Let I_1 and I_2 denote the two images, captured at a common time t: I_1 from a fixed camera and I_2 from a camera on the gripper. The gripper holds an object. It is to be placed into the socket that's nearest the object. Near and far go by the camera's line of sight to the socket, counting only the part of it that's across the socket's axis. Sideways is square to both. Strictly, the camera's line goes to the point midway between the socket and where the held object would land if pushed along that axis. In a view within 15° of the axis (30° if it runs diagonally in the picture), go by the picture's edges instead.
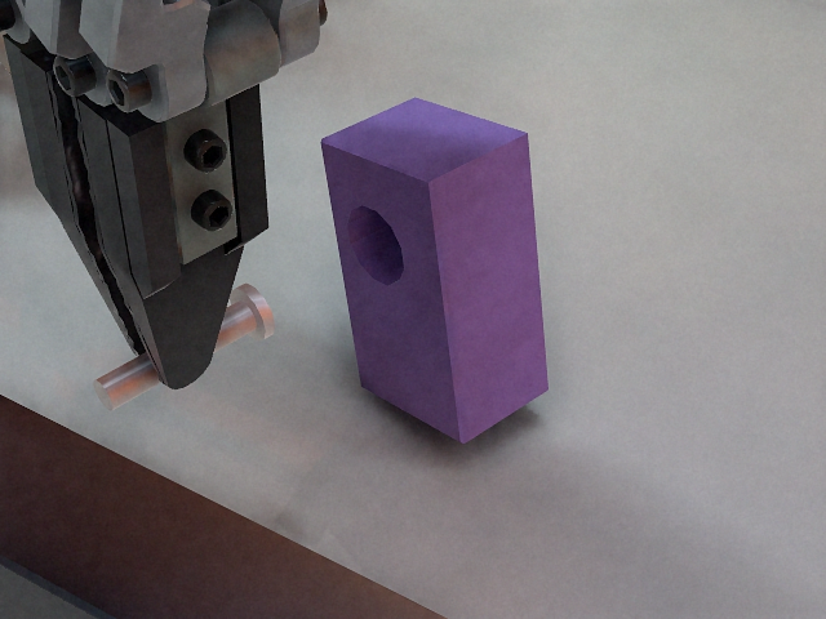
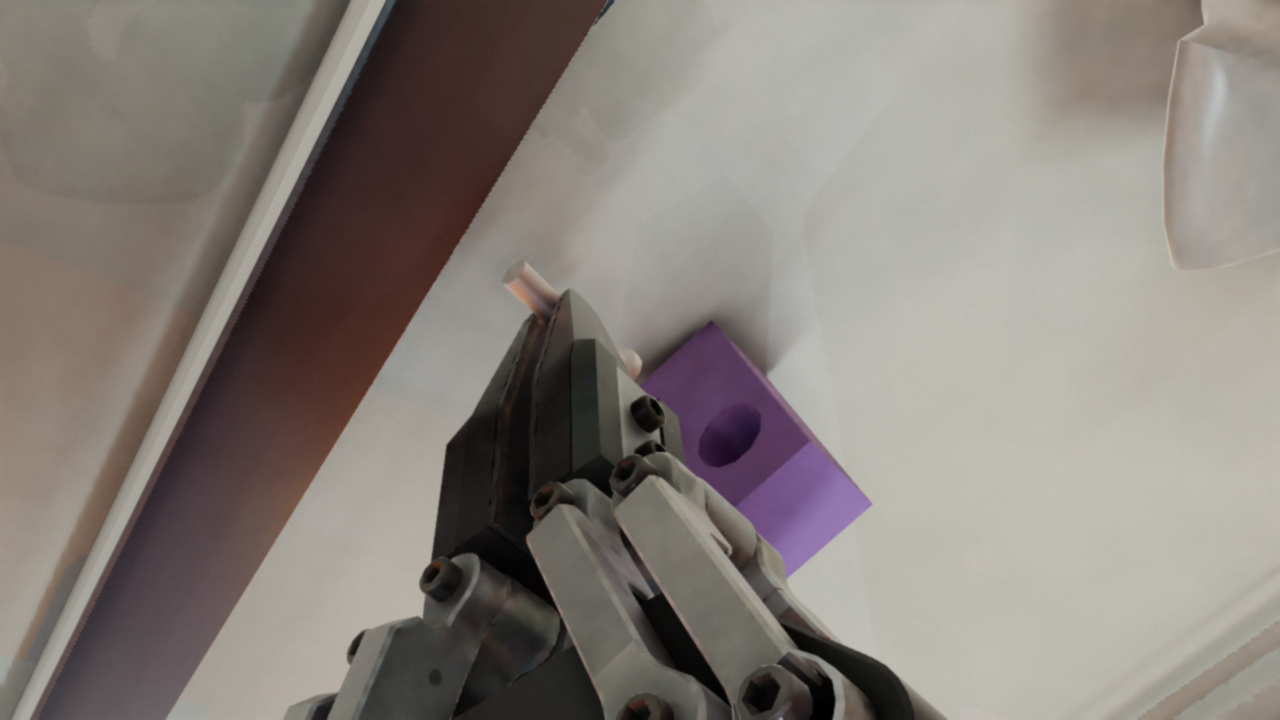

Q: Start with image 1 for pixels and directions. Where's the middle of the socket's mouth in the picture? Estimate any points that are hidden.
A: (375, 246)

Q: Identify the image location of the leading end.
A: (257, 309)

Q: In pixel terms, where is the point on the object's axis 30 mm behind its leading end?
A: (103, 395)

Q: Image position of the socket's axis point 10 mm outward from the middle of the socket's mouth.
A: (332, 267)

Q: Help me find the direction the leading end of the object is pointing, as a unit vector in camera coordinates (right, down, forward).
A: [0.75, -0.45, 0.49]

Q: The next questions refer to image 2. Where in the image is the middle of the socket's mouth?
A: (729, 434)

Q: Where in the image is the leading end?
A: (621, 376)

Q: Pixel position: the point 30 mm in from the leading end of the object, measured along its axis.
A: (513, 272)

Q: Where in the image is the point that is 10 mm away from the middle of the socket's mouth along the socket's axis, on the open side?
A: (700, 407)

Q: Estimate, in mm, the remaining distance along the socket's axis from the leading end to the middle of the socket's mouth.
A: 30 mm

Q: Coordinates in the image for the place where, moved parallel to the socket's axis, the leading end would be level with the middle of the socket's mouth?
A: (714, 461)

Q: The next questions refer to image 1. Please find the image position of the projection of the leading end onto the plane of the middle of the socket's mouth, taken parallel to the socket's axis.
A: (393, 239)

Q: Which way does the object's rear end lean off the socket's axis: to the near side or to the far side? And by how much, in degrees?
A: Far side, 2 degrees

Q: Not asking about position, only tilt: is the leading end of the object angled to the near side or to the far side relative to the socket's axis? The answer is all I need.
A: Near side

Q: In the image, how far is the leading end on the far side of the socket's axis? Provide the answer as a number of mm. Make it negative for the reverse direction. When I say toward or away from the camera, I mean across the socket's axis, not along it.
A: -6

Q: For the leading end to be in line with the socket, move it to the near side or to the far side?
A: Far side

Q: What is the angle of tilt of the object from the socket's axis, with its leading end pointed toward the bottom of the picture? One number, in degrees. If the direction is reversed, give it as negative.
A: -2

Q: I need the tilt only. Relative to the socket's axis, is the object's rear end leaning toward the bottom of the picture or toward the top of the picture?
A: Down
